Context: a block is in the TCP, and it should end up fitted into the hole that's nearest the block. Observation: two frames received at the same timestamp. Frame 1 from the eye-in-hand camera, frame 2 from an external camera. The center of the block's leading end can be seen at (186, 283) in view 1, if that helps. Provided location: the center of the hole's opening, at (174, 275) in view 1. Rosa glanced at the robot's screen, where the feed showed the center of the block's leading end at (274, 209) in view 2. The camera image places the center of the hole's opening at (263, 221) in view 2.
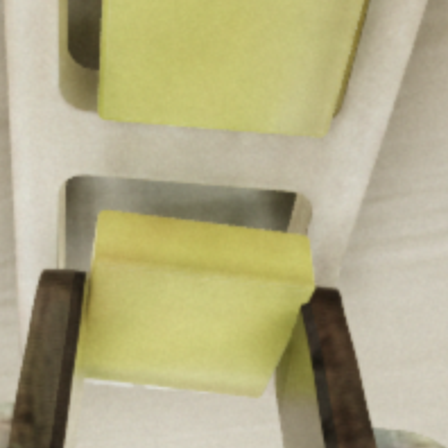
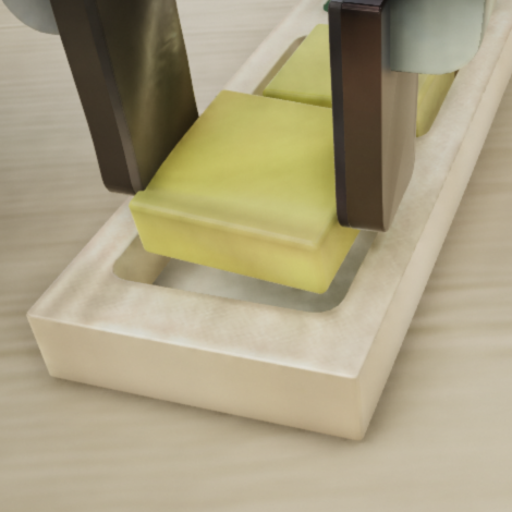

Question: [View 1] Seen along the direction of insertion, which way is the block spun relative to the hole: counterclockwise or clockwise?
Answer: It's spun clockwise.
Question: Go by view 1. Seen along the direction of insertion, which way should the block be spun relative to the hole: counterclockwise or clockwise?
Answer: It should be spun counterclockwise.
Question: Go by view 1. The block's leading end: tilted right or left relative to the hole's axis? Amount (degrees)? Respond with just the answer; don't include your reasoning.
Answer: 0 deg
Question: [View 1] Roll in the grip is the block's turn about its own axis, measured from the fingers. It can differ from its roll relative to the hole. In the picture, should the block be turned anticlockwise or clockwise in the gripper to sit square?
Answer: anticlockwise
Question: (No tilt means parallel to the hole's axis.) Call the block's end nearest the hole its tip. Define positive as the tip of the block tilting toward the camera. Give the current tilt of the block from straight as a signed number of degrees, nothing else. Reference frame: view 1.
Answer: 7
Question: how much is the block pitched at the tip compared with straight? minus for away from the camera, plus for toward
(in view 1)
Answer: +7°
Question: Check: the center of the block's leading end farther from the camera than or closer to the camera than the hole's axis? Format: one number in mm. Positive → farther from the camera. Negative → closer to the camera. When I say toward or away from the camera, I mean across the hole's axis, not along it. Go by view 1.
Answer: -0.5
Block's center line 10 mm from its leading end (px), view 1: (186, 333)
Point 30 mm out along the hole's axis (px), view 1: (170, 421)
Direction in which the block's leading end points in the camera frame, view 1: [0.07, -0.76, 0.64]
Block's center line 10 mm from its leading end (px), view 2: (264, 163)
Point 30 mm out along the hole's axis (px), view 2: (237, 58)
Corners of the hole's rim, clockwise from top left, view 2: (207, 147), (407, 173), (336, 316), (102, 275)
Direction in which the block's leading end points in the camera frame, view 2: [0.07, 0.67, 0.74]
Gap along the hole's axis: 2.4 mm
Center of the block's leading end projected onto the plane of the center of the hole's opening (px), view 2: (276, 220)
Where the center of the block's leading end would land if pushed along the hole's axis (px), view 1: (186, 273)
